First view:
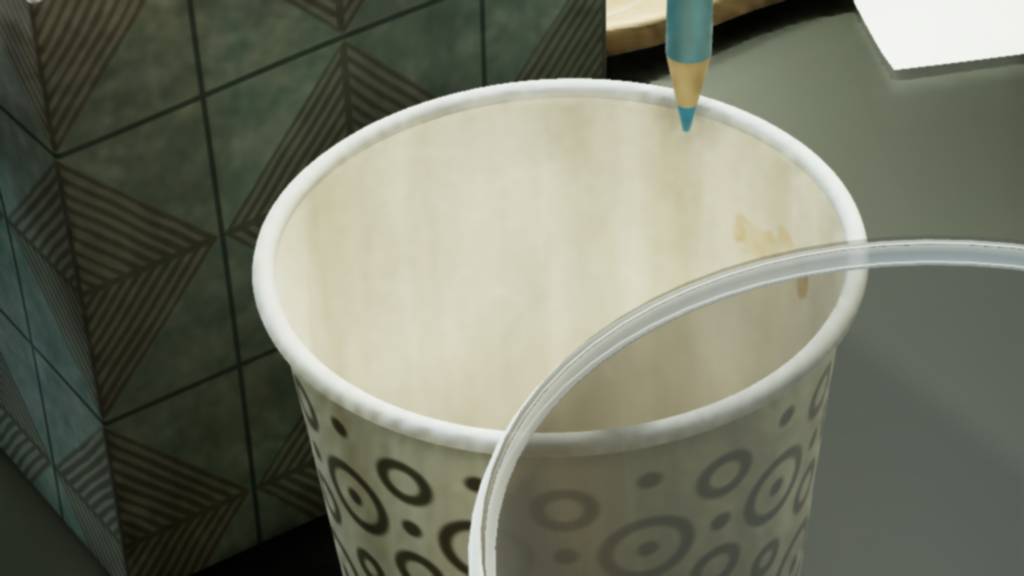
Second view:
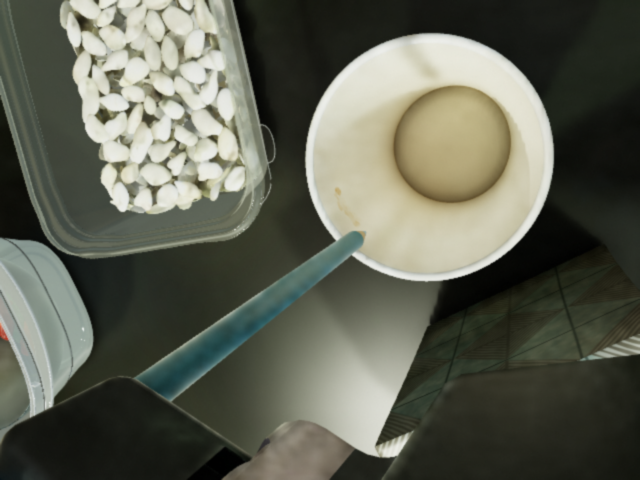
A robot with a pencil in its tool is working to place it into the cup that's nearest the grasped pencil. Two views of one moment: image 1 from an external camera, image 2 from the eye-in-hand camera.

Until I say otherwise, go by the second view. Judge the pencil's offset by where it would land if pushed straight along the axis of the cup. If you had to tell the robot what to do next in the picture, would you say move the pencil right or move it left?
I'd say move it right.
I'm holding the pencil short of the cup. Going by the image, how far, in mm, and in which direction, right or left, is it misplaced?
20.0 mm, left
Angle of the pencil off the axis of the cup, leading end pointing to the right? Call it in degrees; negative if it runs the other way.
+1
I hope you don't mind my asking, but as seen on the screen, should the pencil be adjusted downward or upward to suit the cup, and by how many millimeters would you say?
Upward, 26.8 mm
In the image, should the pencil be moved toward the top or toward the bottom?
Top
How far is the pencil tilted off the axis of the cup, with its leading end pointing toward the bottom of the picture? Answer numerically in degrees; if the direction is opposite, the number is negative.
0
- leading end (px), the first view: (686, 131)
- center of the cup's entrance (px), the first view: (559, 244)
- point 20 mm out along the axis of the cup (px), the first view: (555, 131)
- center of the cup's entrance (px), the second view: (420, 163)
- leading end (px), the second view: (365, 232)
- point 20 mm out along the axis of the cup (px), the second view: (411, 168)
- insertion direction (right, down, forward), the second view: [0.32, -0.21, 0.93]
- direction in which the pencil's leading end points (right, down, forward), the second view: [0.34, -0.21, 0.92]
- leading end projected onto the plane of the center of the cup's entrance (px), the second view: (365, 231)
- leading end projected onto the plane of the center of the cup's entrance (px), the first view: (686, 135)
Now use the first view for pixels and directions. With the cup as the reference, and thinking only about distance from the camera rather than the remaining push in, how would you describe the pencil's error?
Further from the camera than the target
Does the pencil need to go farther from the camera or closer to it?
Closer to the camera, by 27.5 mm.
